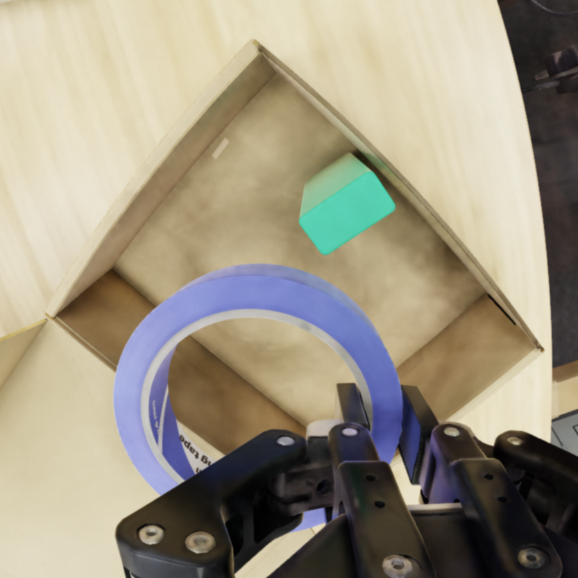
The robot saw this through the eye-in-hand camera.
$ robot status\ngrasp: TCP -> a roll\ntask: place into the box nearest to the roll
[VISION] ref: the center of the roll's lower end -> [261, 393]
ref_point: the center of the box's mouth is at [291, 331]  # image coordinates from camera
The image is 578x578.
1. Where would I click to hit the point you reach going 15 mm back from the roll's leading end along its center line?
[257, 411]
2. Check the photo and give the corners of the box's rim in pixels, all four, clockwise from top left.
[262, 47], [539, 344], [311, 513], [50, 319]
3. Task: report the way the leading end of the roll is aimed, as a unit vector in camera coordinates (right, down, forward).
[0.00, -0.29, 0.96]
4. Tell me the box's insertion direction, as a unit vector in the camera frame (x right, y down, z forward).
[0.03, -0.44, 0.90]
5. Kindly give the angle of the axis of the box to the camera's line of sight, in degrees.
26
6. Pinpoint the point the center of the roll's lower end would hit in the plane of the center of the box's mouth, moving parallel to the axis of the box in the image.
[265, 372]
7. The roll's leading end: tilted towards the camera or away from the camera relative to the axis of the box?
away
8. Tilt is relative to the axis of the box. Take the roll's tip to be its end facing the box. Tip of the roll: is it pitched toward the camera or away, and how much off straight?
Away, 9°
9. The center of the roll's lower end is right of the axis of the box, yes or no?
no
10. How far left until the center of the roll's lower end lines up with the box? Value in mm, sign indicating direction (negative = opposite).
-8
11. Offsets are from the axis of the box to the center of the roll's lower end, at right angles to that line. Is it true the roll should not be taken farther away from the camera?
Yes
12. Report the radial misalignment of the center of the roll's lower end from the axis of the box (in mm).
22
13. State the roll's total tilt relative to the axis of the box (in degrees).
9
